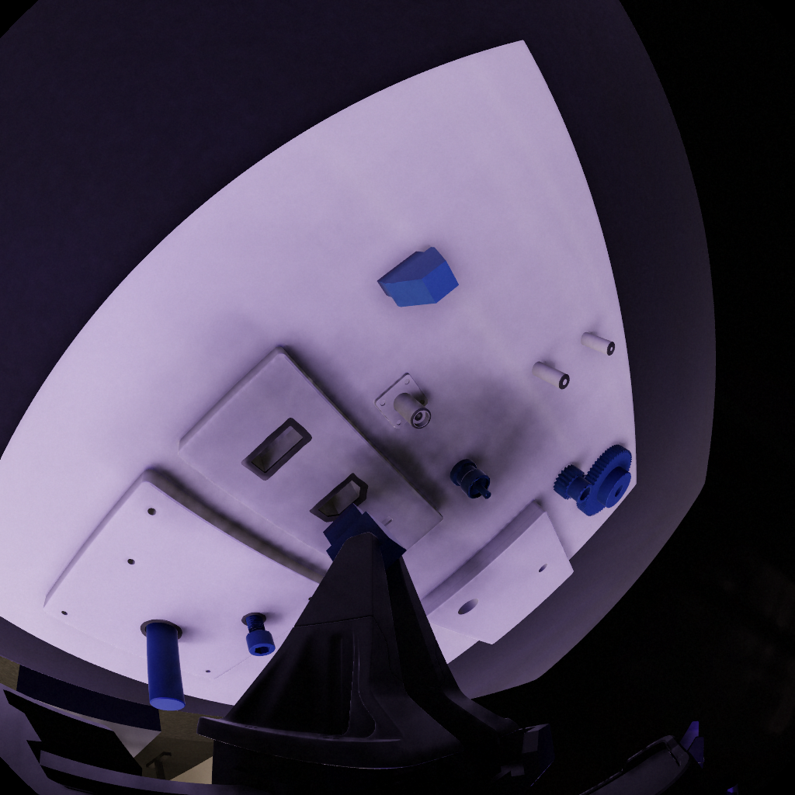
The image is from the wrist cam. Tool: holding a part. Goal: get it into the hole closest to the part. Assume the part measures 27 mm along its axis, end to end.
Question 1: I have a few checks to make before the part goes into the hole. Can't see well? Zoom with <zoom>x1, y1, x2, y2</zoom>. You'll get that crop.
<zoom>290, 450, 400, 560</zoom>
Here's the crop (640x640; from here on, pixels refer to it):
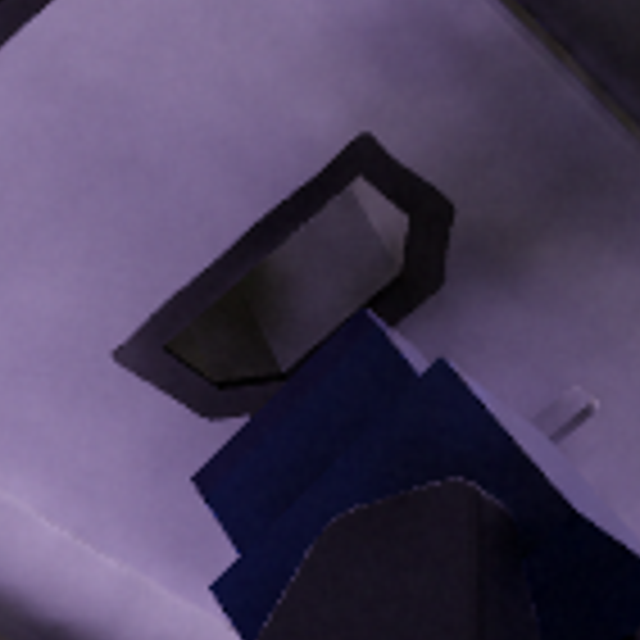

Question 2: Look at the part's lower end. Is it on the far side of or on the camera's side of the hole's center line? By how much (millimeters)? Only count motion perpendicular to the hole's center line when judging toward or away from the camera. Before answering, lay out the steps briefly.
Leading end at (312, 419), hole at (304, 295)
Gap along the axis ≈ 8.5 mm
Pushed straight in, it lands at (272, 341)
Its miss has a component of 26.6 px away from the camera
Scale that way ≈ 10.47 px/mm
Offset = 26.6 / 10.47 = 2.5 mm
=> far side, 2.5 mm

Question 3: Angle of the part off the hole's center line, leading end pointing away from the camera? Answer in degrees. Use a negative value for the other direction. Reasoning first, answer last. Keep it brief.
Leading end at (312, 419)
10 mm back along its center line: (377, 508)
If it were straight, that would be at (364, 520)
The difference has a component of 4.2 px towards the camera
At about 10.28 px/mm, that's 4.2 / 10.28 = 0.4 mm
Its tail end leans asin(0.4 / 10) = 2° that way, so its leading end points away from the camera
=> 2

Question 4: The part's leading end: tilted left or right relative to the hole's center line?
left

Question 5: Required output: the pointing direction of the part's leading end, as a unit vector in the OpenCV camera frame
[-0.52, -0.31, 0.80]

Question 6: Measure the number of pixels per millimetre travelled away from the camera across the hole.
10.6

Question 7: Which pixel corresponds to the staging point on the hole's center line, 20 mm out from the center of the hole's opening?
(409, 488)
